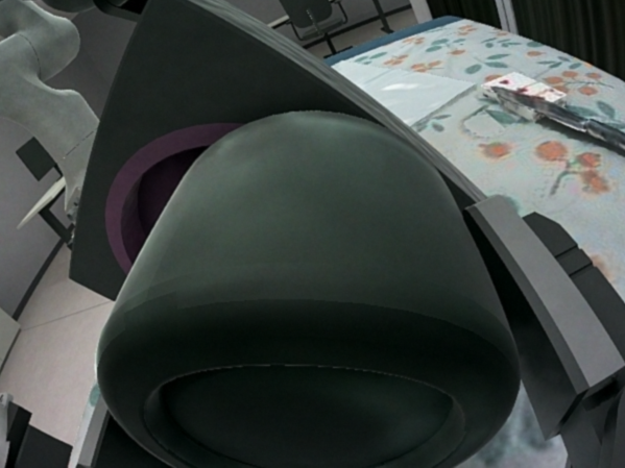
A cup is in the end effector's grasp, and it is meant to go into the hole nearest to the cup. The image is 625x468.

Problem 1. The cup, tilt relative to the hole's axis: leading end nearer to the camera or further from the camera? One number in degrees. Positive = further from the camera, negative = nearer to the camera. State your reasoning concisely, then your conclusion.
If it were straight, the cup would be seen about 47° from end-on
It's seen about 35° from end-on
Its rear end leans 47 - 35 = 12° nearer to the camera, so its leading end points further from the camera
=> 12
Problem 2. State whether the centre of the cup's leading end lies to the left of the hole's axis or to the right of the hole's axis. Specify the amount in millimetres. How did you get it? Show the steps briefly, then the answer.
Leading end at [312, 265], hole at [238, 259]
Gap along the axis ≈ 13.6 mm
Pushed straight in, it lands at [311, 230]
Its miss has a component of 69.7 px to the right
Scale that way ≈ 3.34 px/mm
Offset = 69.7 / 3.34 = 20.9 mm
=> 20.9 mm right
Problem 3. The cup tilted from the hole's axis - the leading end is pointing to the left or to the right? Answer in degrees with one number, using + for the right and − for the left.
4
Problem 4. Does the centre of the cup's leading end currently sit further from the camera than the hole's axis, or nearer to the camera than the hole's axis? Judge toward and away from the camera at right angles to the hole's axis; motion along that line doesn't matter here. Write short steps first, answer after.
Leading end at [312, 265], hole at [238, 259]
Gap along the axis ≈ 13.6 mm
Pushed straight in, it lands at [311, 230]
Its miss has a component of 35.9 px nearer to the camera
Scale that way ≈ 2.42 px/mm
Offset = 35.9 / 2.42 = 14.8 mm
=> nearer
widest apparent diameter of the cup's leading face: 291 px
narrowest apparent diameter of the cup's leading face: 248 px
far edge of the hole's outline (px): [240, 327]
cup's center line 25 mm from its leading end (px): [309, 338]
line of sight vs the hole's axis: 47 degrees
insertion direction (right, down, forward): [-0.01, -0.62, 0.78]
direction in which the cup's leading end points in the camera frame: [0.05, -0.46, 0.89]
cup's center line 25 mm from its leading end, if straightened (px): [315, 351]
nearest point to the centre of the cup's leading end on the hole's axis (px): [232, 293]
